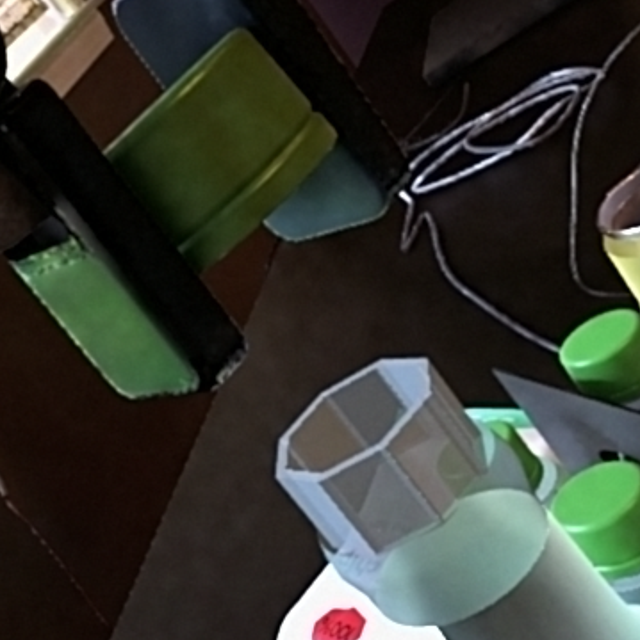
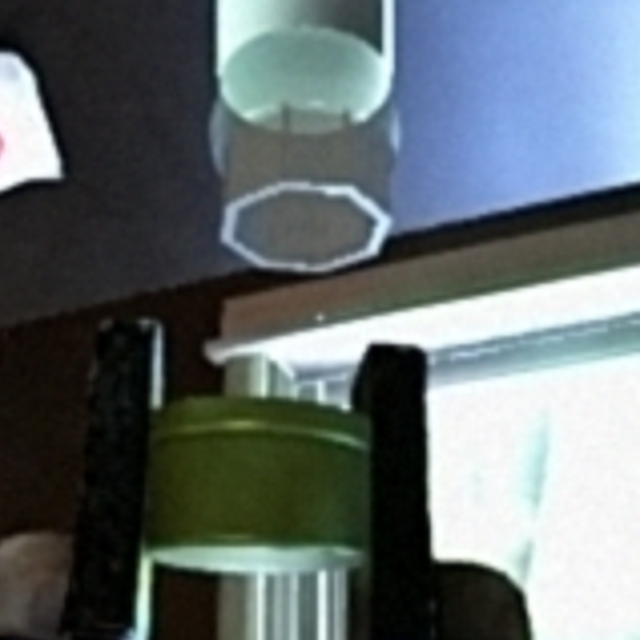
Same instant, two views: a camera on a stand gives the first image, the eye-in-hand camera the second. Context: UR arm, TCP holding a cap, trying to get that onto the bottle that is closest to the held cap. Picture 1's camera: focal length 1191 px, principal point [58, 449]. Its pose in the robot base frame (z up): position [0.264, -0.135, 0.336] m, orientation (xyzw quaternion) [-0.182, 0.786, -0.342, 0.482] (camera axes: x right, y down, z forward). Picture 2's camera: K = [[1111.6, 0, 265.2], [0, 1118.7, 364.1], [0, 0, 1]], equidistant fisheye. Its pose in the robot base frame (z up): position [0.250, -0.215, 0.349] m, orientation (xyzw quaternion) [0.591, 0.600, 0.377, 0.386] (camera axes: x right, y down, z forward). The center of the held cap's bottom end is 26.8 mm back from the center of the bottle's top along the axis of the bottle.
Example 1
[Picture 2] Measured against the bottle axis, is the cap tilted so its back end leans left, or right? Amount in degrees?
left, 1°
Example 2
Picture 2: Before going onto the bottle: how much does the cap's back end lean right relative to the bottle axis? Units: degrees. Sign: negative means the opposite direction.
-1
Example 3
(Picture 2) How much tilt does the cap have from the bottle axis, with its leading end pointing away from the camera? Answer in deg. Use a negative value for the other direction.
-8
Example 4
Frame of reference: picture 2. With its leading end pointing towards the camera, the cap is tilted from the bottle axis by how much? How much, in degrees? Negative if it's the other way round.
8
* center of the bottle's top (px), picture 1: [350, 418]
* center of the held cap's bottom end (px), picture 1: [242, 217]
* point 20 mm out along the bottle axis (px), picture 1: [252, 292]
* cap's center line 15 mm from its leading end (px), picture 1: [153, 118]
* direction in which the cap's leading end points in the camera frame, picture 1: [0.68, 0.71, 0.17]
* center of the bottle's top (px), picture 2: [304, 229]
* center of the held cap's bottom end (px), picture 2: [259, 425]
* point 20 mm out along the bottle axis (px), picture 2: [304, 372]
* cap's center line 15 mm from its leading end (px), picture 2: [254, 552]
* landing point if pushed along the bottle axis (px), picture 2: [263, 230]
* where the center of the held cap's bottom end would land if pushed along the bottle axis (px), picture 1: [371, 388]
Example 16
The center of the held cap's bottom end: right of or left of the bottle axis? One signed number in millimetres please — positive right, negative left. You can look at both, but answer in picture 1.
4.1
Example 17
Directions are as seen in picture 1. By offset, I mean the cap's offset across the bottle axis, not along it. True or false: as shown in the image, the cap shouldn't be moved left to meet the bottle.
False
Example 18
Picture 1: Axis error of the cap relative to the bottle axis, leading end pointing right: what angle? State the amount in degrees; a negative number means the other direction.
4
